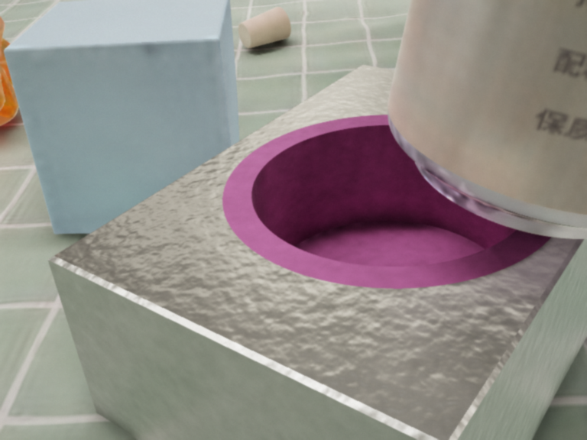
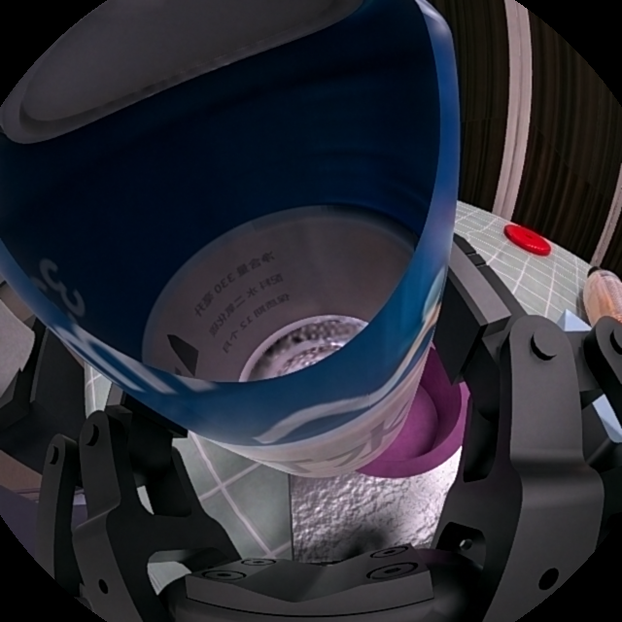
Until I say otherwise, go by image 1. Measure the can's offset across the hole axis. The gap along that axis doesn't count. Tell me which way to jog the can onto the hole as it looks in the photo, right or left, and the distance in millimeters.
Left, 30.1 millimeters

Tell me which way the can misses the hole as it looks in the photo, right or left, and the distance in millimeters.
Right, 30.1 millimeters

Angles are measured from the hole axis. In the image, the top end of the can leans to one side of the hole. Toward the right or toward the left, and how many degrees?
Toward the right, 11°

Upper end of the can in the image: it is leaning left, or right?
right

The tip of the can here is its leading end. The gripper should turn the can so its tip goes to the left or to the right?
So the tip goes to the right.

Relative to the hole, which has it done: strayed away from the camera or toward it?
toward
